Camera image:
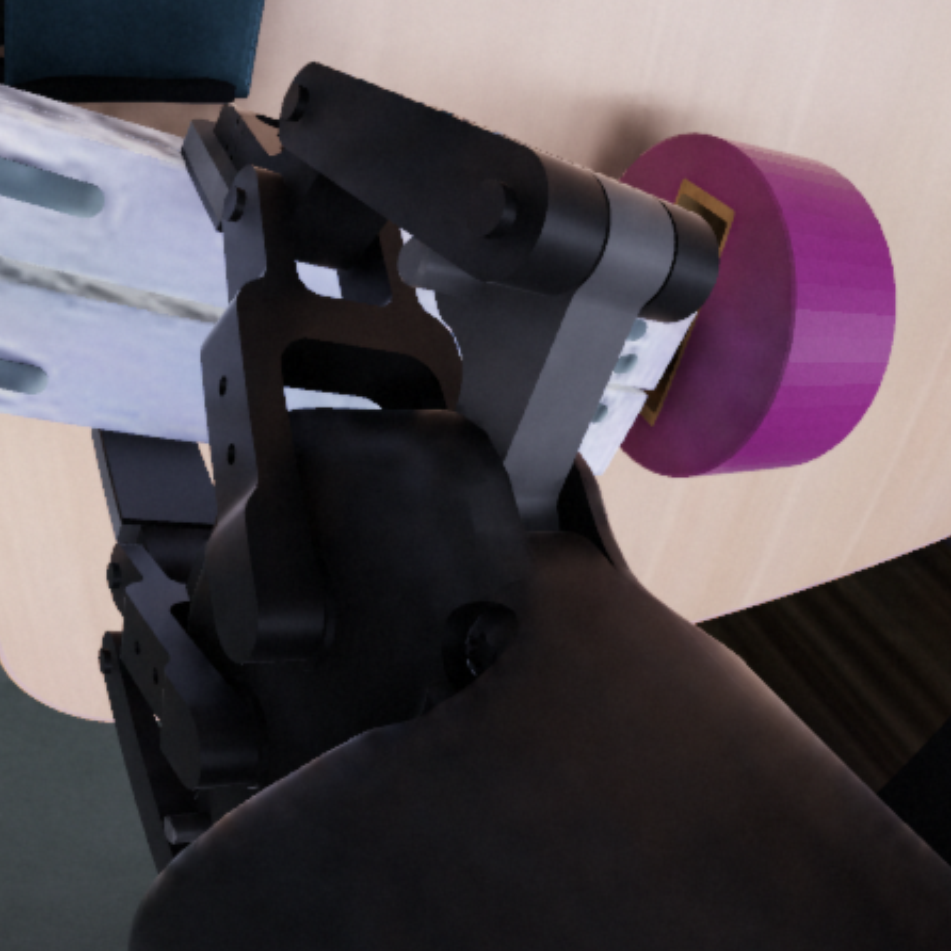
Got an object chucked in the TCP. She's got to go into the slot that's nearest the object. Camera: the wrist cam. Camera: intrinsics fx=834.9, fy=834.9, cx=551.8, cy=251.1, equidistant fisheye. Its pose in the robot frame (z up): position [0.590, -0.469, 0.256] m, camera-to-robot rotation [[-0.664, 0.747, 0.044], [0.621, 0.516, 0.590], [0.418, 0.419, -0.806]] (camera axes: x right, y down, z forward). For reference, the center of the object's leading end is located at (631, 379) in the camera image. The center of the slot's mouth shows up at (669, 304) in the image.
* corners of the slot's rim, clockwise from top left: (681, 191), (728, 223), (655, 414), (617, 373)
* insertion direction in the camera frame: [0.86, 0.09, 0.49]
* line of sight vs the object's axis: 42°
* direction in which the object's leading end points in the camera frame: [0.72, 0.21, 0.66]
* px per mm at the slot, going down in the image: 3.2
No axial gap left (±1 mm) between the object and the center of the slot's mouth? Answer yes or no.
no
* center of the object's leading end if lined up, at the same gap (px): (640, 302)
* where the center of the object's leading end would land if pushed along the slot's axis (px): (660, 379)
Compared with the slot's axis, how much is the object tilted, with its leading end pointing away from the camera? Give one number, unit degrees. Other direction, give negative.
13
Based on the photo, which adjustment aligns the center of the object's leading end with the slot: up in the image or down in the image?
up
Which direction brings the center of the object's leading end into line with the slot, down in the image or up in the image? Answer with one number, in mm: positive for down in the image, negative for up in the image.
-23.4
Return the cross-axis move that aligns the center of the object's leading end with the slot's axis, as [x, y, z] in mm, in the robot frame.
[-19.1, -10.6, -8.7]
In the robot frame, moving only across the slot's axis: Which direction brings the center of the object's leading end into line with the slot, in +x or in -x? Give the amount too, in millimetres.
-x, 19.1 mm
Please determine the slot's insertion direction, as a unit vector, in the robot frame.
[-0.49, 0.87, 0.00]
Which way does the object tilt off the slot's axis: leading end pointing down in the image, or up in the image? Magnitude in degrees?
down, 7°
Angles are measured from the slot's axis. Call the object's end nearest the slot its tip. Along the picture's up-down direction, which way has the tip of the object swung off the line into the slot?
Downward
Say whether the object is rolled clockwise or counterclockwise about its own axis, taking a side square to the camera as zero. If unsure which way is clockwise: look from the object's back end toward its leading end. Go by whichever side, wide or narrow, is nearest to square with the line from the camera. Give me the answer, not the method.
clockwise
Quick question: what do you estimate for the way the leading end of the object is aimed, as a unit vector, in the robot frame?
[-0.29, 0.95, -0.14]
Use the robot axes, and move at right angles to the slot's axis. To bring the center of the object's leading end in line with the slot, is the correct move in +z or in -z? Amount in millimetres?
-z, 8.7 mm
